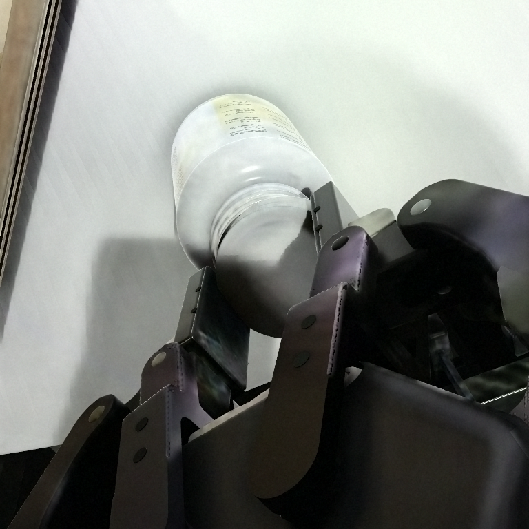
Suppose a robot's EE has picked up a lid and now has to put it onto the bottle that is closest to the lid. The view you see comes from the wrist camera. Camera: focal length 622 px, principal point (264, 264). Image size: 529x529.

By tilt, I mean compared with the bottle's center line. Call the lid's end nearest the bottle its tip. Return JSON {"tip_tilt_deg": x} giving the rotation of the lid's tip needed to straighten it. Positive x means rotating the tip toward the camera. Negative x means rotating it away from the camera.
{"tip_tilt_deg": 15.7}
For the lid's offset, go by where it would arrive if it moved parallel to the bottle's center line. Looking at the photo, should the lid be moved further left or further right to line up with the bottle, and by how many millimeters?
Further left, 3.4 mm
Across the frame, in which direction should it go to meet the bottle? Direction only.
left
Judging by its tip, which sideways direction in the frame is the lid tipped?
Right
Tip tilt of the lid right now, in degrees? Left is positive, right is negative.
-13.3°
